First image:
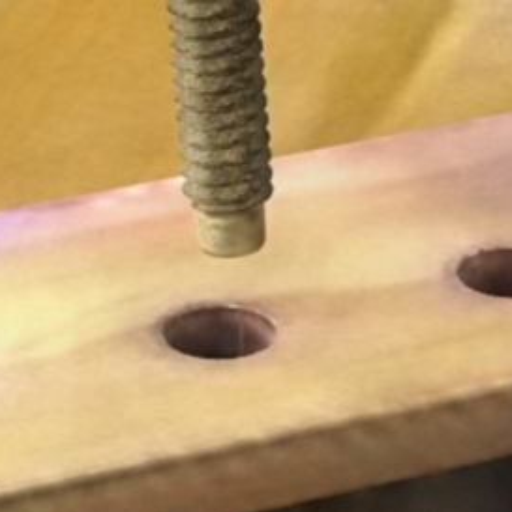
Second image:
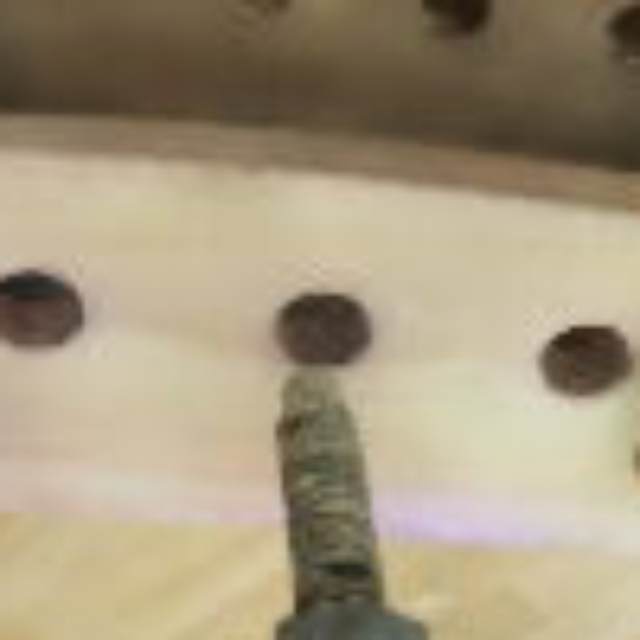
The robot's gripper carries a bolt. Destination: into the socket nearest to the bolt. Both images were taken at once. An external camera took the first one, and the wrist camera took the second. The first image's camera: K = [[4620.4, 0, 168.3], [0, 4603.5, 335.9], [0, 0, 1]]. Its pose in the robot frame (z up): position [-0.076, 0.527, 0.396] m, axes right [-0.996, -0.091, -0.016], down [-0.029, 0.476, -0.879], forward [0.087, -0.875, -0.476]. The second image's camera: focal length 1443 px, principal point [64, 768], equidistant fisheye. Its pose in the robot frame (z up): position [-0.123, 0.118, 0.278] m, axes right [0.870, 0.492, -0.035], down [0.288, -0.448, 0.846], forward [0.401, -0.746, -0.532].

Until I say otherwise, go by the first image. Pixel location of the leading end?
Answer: [232, 246]
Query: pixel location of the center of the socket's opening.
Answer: [220, 331]
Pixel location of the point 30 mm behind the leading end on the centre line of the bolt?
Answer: [215, 23]
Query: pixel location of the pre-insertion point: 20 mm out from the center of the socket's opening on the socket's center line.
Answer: [218, 189]
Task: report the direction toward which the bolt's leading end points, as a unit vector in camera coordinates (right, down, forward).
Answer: [0.08, 0.90, 0.43]
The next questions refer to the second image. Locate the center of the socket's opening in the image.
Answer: [320, 331]
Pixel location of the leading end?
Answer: [311, 387]
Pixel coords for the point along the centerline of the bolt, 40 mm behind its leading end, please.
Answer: [343, 632]
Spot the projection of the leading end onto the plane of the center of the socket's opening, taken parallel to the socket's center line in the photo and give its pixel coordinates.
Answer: [305, 334]
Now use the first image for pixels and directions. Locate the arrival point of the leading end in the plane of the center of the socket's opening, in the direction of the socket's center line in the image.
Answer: [233, 325]
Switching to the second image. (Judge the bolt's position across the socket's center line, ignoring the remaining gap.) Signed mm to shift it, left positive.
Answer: -2.3 mm
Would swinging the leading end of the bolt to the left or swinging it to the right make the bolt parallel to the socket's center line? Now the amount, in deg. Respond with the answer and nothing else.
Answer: right, 1°
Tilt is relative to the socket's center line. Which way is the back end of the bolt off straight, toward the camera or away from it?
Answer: Away from the camera, by 5°.
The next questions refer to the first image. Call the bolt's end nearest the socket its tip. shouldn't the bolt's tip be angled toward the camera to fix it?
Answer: no
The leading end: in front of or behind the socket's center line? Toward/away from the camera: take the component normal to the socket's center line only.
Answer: behind
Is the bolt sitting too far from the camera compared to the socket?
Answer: Yes
